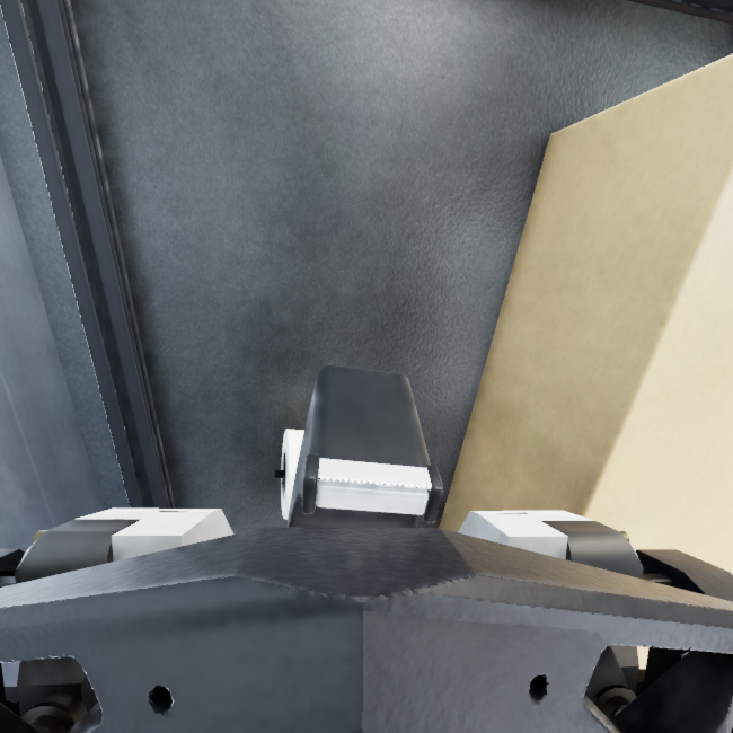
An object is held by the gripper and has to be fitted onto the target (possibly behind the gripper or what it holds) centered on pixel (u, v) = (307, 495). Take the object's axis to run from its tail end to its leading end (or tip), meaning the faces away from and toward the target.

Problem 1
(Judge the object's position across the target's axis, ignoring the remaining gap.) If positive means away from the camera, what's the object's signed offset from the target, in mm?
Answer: +3.0 mm
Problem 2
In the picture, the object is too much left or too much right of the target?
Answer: Too much right
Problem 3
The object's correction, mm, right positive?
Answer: -11.4 mm
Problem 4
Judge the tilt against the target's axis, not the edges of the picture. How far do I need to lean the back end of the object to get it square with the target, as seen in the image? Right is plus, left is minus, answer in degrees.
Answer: 12°
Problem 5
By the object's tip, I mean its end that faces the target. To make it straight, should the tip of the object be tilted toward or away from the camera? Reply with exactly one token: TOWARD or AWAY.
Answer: AWAY
